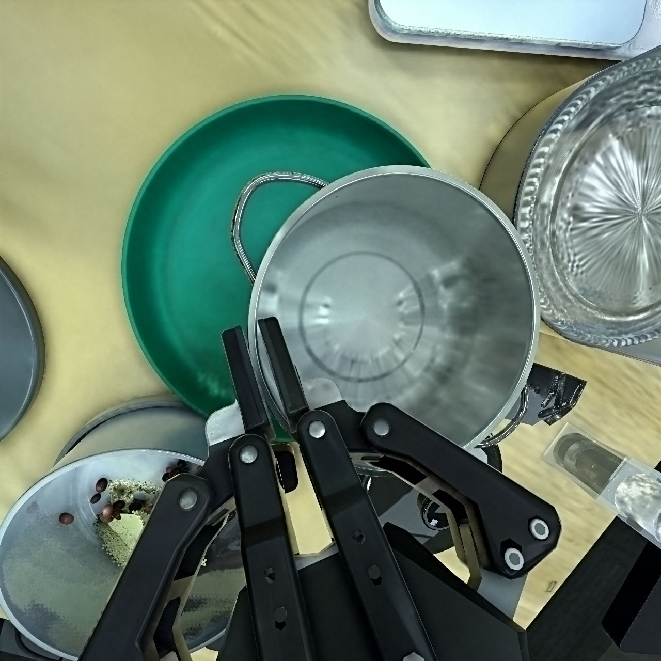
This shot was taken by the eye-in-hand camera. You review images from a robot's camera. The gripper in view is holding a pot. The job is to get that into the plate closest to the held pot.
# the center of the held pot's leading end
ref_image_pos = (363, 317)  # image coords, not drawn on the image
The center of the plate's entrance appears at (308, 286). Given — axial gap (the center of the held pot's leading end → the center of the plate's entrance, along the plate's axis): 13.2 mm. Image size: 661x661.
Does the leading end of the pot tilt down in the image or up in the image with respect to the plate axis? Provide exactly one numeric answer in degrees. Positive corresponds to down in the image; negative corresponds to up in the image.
7

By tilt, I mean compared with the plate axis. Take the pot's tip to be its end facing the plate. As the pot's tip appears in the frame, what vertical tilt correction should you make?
Tip tilted up

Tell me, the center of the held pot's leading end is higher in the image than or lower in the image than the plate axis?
lower

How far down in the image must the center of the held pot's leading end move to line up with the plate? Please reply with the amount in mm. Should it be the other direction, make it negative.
-15.4

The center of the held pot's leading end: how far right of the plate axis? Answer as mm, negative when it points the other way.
27.2

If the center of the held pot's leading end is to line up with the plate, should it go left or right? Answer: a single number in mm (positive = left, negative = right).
27.2

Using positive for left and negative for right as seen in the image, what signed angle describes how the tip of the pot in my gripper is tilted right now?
2°

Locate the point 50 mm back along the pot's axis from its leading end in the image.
(401, 327)

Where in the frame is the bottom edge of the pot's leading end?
(364, 409)

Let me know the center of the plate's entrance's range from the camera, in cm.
20.2 cm

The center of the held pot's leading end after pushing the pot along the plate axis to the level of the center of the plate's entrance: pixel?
(356, 313)
